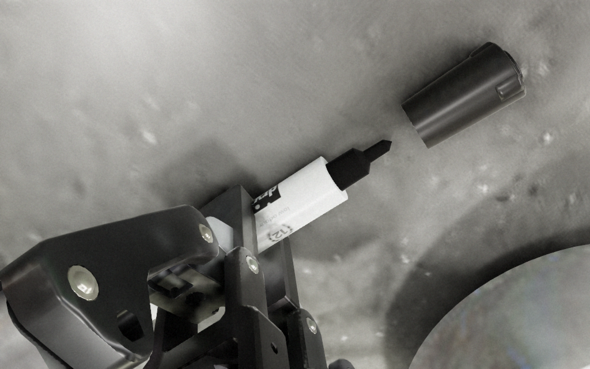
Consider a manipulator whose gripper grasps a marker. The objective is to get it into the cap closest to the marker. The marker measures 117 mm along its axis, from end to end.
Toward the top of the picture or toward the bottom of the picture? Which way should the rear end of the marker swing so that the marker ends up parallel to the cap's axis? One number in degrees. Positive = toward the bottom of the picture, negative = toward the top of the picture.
0
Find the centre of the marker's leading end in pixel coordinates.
[392, 141]
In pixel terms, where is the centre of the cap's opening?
[414, 127]
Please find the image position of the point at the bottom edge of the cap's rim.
[423, 142]
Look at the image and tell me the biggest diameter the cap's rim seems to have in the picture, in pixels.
35 px
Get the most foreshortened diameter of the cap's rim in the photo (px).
0 px
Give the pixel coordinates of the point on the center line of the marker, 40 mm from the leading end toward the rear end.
[284, 209]
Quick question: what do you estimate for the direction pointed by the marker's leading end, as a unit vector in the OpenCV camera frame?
[0.82, -0.52, -0.21]
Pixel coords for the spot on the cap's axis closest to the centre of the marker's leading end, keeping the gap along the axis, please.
[392, 140]
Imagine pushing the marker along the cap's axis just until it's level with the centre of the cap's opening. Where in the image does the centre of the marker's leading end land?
[414, 127]
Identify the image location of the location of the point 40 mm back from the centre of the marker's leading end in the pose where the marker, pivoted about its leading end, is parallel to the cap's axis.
[284, 208]
